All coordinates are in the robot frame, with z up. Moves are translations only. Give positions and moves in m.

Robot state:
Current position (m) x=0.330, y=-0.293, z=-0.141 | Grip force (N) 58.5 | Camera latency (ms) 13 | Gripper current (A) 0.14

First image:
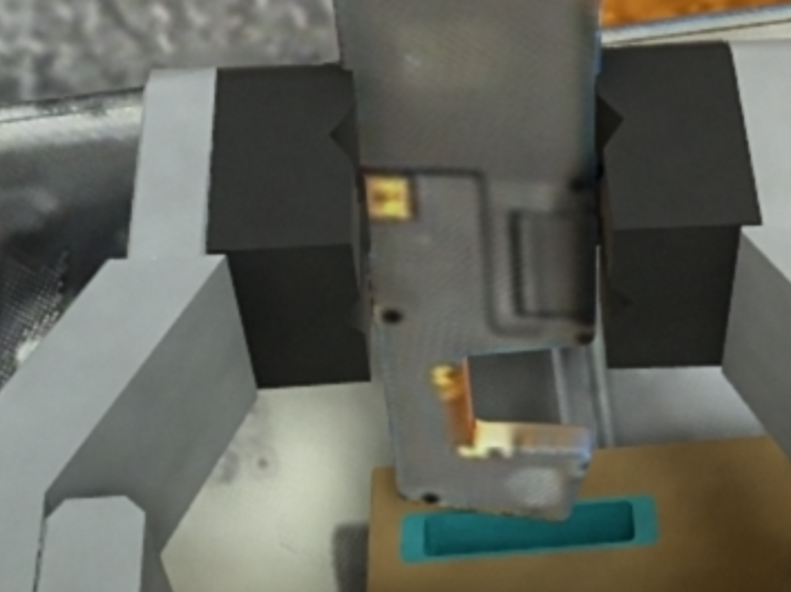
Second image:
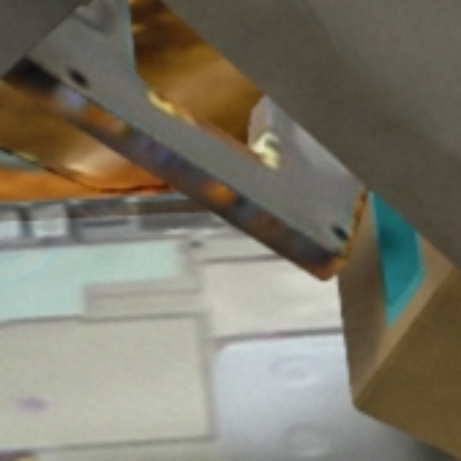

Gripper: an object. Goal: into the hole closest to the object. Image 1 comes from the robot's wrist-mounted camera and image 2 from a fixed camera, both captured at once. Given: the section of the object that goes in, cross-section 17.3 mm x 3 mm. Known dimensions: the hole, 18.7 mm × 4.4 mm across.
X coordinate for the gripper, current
0.330
